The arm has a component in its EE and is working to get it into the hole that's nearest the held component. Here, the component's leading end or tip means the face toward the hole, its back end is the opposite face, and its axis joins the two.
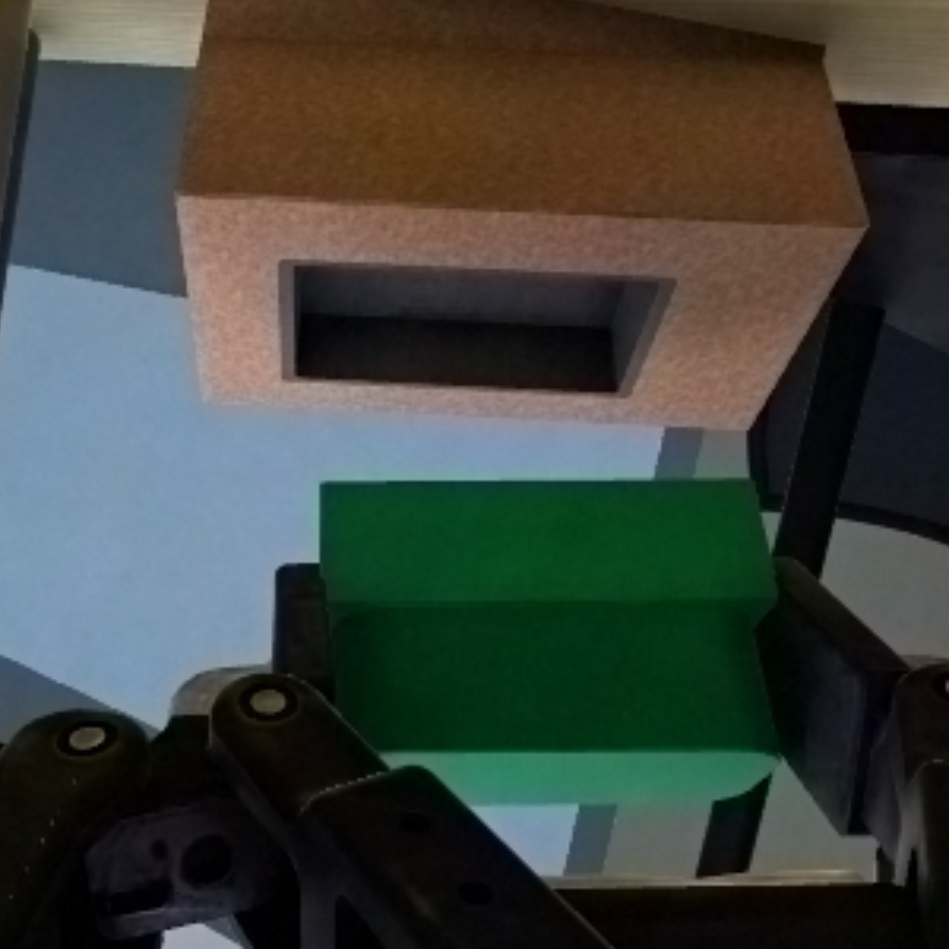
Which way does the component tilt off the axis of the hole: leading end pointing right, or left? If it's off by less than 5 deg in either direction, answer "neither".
neither
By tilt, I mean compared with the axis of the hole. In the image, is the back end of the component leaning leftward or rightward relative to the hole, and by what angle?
Rightward, 3.2°
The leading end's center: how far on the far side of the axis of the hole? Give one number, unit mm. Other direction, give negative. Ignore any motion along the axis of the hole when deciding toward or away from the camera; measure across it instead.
-11
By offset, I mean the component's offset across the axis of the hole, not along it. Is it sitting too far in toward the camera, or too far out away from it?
Too far in toward the camera
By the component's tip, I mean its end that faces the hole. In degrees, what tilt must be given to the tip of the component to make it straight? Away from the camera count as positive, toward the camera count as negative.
+2.5°
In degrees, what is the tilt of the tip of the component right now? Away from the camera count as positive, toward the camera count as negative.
-2.5°
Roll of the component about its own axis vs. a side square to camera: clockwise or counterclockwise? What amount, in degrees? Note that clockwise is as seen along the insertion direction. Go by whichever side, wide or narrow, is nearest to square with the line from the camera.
clockwise, 11.3 deg
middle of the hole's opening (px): [465, 333]
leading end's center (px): [521, 529]
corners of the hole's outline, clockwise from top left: [293, 264], [661, 282], [617, 393], [294, 377]
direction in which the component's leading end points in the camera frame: [-0.01, -0.86, 0.51]
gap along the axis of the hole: 49 mm
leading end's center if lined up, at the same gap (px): [469, 562]
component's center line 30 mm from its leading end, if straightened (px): [530, 714]
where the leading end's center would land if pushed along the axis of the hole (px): [509, 293]
